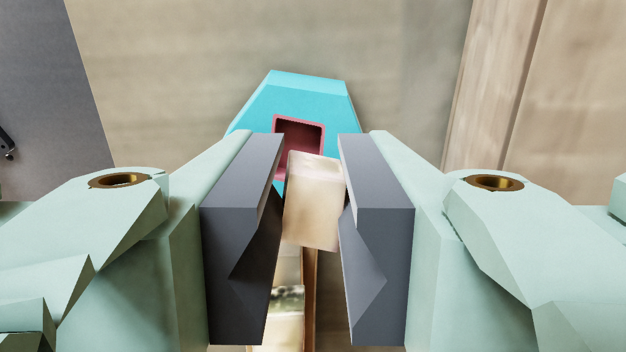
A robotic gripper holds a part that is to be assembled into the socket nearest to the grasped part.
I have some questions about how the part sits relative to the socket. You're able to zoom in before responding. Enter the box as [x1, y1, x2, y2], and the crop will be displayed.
[190, 0, 420, 230]
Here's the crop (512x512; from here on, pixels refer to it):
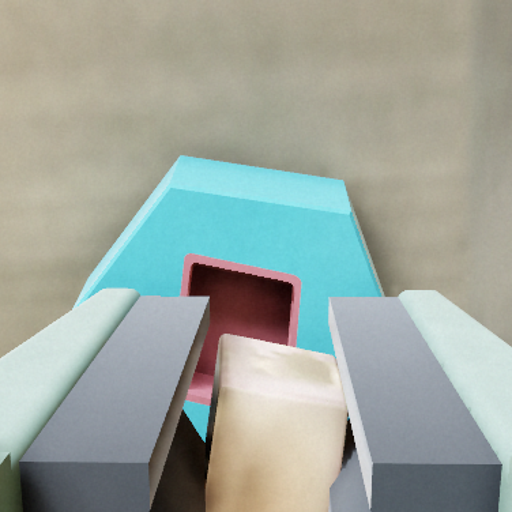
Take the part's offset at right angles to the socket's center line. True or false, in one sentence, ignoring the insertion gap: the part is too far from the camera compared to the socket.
False, it is not too far from the camera.
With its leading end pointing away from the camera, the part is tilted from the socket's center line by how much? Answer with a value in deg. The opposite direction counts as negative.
0.6
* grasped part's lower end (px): (273, 421)
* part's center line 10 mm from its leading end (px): (272, 466)
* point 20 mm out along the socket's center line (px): (233, 407)
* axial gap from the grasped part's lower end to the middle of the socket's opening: 29.3 mm
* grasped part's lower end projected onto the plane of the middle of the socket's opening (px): (273, 322)
